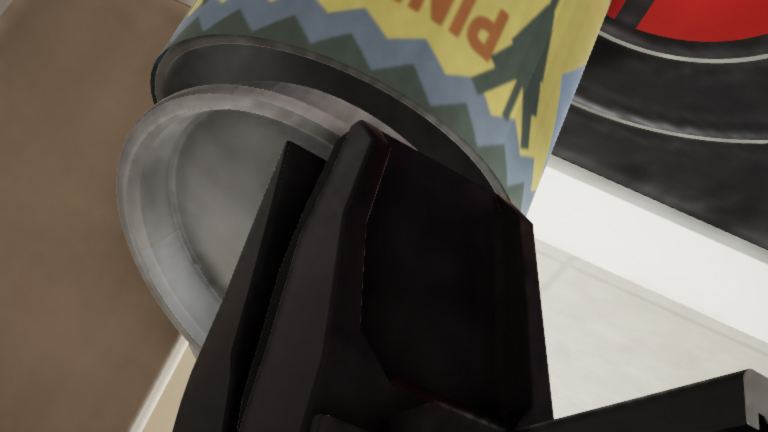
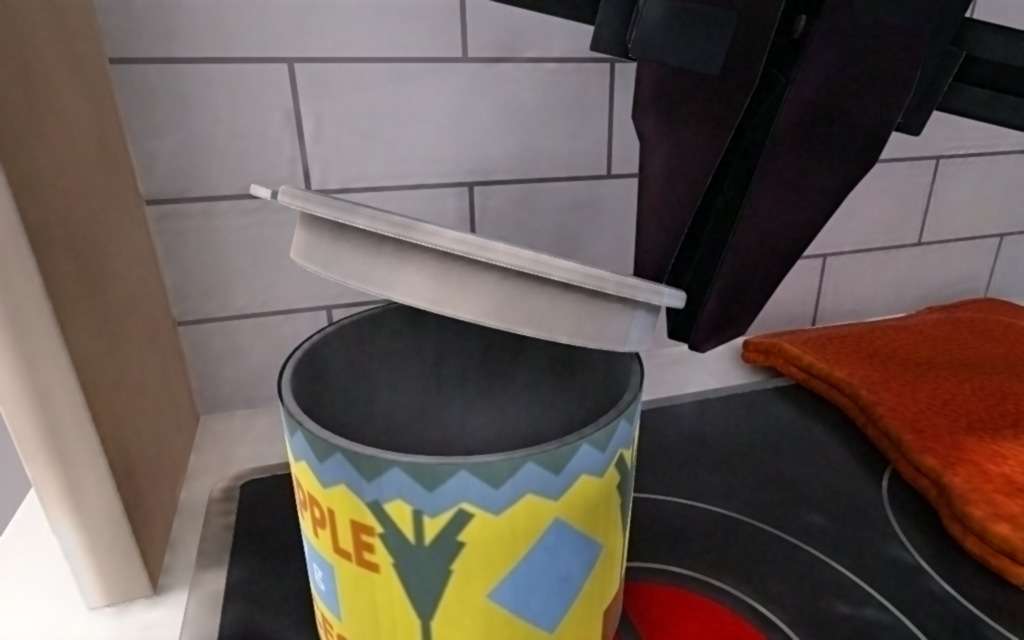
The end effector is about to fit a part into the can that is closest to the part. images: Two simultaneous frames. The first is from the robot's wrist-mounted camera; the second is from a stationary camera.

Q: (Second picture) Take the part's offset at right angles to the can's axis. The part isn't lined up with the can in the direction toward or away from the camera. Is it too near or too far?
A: Too near
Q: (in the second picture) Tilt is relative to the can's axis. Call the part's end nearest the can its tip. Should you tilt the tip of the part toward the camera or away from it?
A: away
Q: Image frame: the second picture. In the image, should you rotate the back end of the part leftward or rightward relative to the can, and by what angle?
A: Leftward, 16°
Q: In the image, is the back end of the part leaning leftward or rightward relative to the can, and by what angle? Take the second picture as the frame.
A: Rightward, 16°
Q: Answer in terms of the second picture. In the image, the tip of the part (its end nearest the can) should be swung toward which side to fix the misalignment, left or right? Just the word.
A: right
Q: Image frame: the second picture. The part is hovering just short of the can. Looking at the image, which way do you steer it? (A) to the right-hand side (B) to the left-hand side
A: B
